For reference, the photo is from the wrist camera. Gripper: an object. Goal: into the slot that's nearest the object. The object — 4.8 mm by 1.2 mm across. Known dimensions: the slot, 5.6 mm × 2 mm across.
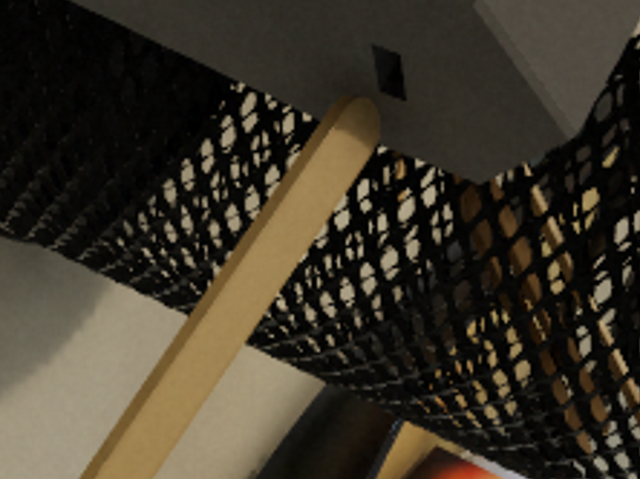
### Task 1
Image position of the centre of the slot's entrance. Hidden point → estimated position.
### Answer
(389, 73)

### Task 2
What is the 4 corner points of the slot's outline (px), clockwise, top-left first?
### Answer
(370, 43), (400, 54), (407, 102), (379, 91)

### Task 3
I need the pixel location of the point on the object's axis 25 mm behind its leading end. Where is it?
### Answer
(162, 411)

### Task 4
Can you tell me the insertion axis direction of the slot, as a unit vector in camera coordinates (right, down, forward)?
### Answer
[0.49, -0.87, 0.07]

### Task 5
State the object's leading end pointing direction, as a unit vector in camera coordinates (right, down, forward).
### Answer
[0.56, -0.83, 0.06]

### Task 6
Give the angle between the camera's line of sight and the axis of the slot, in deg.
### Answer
65 degrees

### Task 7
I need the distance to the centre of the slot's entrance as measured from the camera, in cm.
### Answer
8.6 cm

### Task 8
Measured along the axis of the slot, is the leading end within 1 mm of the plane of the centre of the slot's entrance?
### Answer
Yes

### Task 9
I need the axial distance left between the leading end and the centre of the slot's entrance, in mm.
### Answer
0.1 mm

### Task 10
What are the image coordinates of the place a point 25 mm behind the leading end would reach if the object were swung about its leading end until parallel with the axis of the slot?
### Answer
(188, 426)

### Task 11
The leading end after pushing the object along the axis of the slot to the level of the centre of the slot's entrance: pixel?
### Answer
(370, 102)

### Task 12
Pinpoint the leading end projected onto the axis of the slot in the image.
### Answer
(388, 75)

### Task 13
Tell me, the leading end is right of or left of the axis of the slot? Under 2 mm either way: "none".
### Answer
none

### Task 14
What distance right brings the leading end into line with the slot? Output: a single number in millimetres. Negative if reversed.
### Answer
0.1

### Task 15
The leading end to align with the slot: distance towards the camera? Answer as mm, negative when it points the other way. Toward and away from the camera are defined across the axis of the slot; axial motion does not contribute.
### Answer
5.1

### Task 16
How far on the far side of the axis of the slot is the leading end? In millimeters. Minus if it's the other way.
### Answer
5.1

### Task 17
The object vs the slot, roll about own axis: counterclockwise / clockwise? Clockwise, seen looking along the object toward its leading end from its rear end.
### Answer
Counterclockwise

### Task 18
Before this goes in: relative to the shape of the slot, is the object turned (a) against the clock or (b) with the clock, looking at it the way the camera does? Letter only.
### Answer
a

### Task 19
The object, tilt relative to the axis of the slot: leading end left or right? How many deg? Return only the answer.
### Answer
Right, 5 degrees

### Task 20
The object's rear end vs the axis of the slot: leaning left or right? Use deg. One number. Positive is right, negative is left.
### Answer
-5
